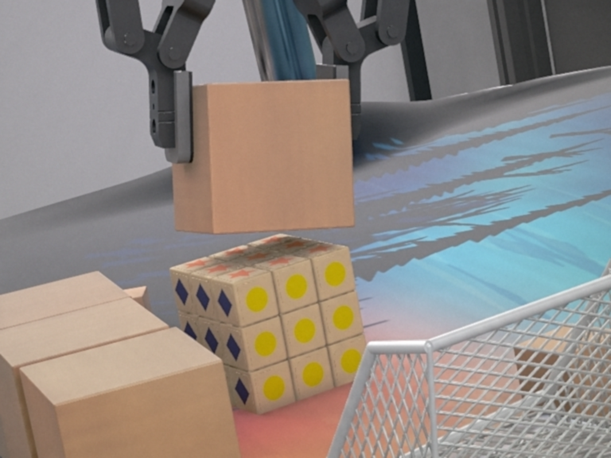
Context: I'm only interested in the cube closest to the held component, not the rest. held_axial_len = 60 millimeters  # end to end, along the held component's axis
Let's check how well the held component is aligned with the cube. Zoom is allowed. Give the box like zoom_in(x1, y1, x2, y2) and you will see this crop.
zoom_in(100, 40, 450, 390)
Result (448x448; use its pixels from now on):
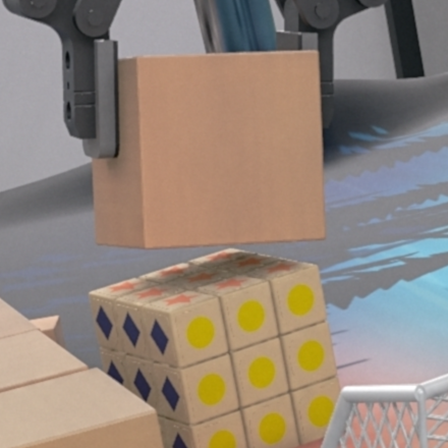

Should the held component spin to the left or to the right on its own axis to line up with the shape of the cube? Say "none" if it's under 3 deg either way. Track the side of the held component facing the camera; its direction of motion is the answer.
right

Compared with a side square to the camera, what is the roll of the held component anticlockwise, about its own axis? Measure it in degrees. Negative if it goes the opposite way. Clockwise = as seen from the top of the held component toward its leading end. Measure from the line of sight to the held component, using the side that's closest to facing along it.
17

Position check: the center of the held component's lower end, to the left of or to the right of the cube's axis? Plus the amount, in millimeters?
right, 4.3 mm

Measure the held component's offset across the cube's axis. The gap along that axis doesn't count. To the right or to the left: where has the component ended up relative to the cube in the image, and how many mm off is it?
To the right, 4.3 mm

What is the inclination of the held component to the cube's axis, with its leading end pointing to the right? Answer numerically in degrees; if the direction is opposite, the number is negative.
-8

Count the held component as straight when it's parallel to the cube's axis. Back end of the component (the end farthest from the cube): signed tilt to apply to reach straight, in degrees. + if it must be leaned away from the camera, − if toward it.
-10°

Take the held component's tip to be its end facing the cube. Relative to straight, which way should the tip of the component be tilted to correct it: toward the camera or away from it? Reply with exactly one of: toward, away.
away

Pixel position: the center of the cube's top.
[201, 277]

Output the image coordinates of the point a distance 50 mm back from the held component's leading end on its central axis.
[201, 87]

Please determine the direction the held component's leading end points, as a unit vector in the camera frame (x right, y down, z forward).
[0.04, 1.00, 0.04]

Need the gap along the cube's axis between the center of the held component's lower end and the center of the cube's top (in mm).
10.8 mm

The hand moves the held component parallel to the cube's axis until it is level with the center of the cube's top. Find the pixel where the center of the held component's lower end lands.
[214, 274]

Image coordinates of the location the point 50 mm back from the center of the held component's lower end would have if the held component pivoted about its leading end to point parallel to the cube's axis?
[179, 91]

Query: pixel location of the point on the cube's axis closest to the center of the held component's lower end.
[195, 245]
